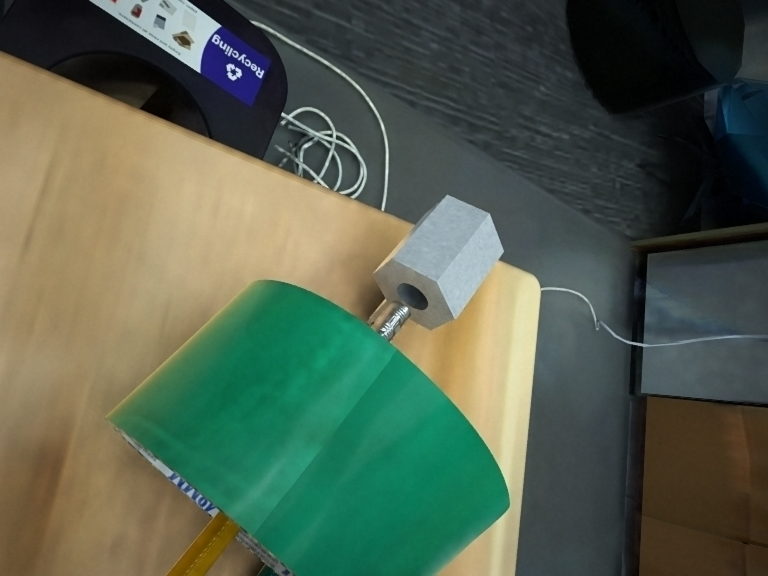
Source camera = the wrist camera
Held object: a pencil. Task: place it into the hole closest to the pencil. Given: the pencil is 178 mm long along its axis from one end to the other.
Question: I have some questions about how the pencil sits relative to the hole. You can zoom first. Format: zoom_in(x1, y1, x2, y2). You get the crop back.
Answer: zoom_in(350, 240, 450, 340)
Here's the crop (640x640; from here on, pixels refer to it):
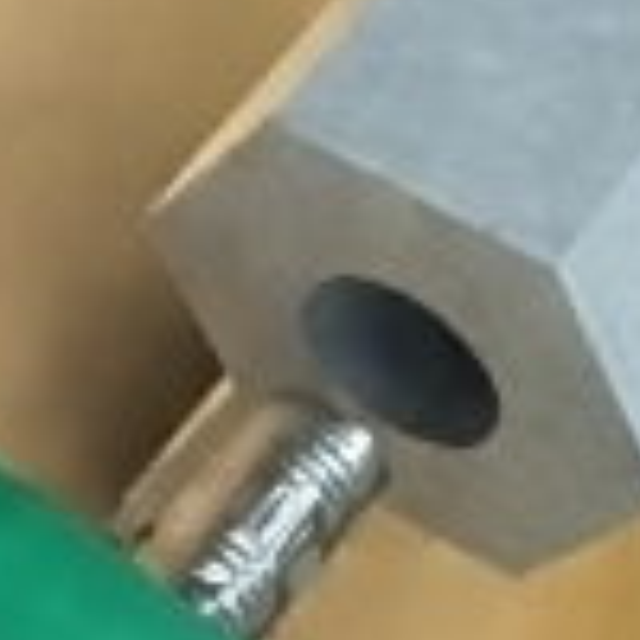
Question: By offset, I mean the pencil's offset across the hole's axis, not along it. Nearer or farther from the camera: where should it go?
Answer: farther
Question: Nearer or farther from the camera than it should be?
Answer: nearer
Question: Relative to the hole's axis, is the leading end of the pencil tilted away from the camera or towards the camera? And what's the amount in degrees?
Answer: away, 1°
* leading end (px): (324, 445)
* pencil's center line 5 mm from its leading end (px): (269, 513)
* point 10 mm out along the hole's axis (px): (294, 494)
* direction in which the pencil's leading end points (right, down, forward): [0.56, -0.65, 0.51]
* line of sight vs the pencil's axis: 60°
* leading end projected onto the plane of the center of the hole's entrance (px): (404, 344)
